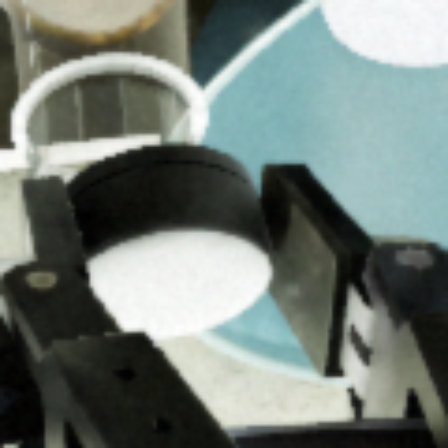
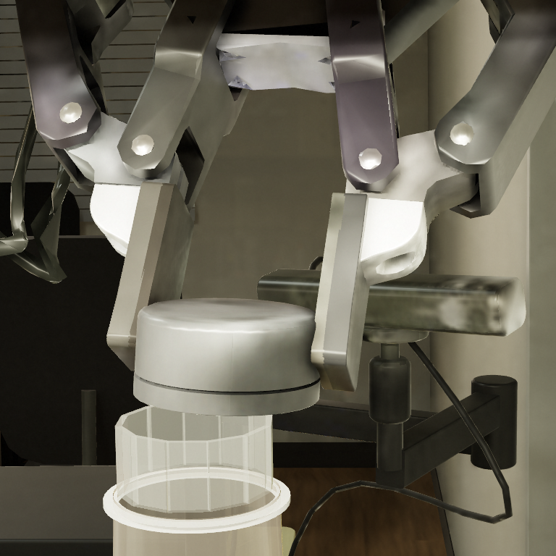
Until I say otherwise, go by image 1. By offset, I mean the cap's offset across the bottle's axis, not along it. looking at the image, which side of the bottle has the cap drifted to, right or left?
right

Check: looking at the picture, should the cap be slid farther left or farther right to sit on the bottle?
Farther left

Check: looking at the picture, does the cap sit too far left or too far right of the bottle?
Too far right

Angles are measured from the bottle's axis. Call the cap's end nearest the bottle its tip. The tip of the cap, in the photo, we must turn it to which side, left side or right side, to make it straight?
right

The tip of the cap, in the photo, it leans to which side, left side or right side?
left

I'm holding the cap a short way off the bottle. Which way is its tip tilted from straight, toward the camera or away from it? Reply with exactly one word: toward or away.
away

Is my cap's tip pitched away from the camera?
Yes.
